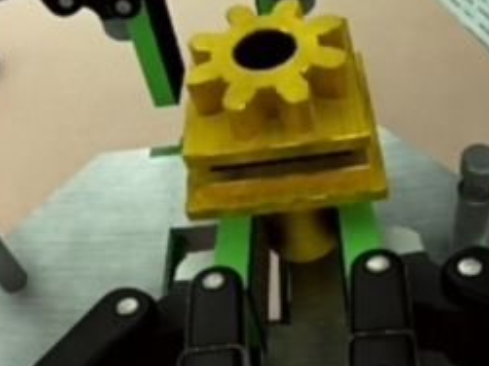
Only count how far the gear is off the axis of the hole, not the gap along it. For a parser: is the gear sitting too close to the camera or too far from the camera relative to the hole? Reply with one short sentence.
It is too far from the camera.
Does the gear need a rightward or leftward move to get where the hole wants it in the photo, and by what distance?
Leftward, 24.8 mm
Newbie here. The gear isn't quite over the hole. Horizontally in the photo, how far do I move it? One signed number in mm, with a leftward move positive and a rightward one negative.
+24.8 mm
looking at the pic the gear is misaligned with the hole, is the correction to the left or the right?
to the left
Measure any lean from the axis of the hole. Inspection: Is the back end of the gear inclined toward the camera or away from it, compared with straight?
The back end is inclined 5° toward the camera.
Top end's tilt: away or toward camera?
toward
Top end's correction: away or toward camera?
away
